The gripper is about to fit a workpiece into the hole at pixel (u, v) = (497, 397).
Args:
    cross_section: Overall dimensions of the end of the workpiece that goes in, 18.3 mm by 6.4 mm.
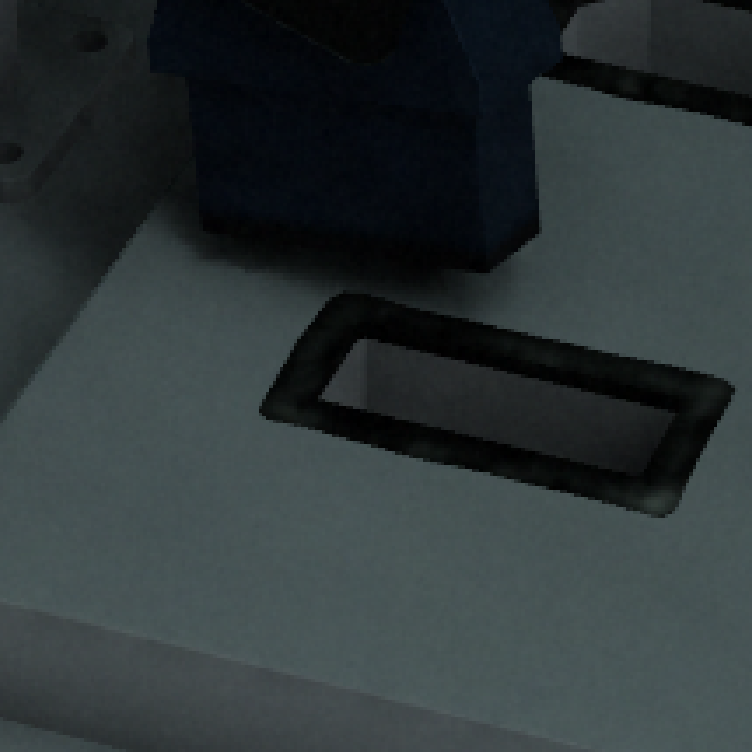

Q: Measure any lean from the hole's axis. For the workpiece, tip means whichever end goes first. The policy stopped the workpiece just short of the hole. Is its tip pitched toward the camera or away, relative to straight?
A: Its tip is pitched toward the camera.
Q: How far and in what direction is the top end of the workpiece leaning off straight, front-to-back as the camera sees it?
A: 14.4° away from the camera
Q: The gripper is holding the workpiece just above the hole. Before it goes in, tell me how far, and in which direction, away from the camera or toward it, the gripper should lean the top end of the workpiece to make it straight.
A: 14.4 degrees, toward the camera
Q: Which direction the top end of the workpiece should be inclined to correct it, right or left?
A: It should be inclined to the right.
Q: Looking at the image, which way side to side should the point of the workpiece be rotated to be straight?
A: Left
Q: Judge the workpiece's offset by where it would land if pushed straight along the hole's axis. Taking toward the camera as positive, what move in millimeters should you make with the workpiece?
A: 10.9 mm
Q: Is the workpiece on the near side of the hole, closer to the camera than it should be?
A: No
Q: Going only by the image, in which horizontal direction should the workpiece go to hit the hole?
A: Rightward
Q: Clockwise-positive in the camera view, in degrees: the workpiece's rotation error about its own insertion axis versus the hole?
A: 7.2°
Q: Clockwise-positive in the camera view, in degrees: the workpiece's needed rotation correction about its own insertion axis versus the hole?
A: -7.2°
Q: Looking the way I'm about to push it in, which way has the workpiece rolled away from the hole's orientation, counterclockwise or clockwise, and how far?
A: Clockwise, 7.2°.
